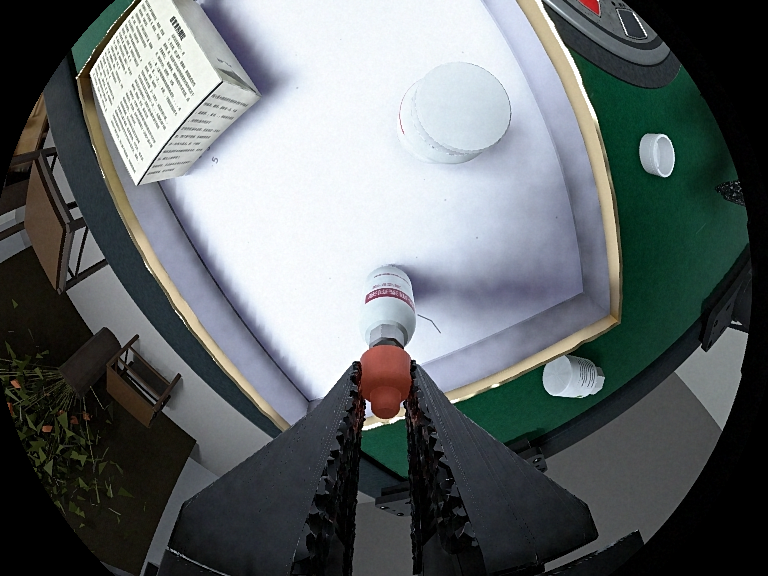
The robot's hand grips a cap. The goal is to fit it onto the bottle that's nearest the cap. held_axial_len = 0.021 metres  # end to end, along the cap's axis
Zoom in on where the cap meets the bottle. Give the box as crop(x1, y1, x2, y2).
crop(300, 290, 460, 450)
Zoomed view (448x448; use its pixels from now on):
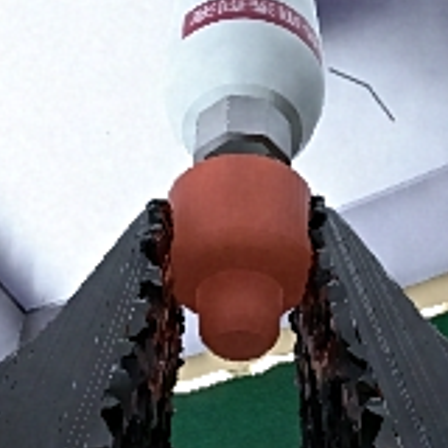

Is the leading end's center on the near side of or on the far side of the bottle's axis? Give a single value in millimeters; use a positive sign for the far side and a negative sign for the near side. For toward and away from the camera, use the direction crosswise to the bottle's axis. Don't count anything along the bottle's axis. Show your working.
Leading end at (240, 206), bottle at (241, 172)
Gap along the axis ≈ 9.2 mm
Pushed straight on, it lands at (240, 161)
Its miss has a component of 11.4 px to the near side
Scale that way ≈ 5.62 px/mm
Offset = 11.4 / 5.62 = 2.0 mm
Answer: -2.0

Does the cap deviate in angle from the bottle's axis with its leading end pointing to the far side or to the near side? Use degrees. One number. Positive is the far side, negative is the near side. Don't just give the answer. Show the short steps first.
Leading end at (240, 206)
20 mm back along its center line: (239, 338)
If it were straight, that would be at (239, 328)
The difference has a component of 11.1 px to the far side
At about 5.6 px/mm, that's 11.1 / 5.6 = 2.0 mm
Its back end leans asin(2.0 / 20) = 6° that way, so its leading end points to the near side
Answer: -6

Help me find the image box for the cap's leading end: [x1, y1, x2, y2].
[165, 152, 314, 252]

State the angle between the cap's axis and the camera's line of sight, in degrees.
48

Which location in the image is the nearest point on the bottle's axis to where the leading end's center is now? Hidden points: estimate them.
(241, 217)
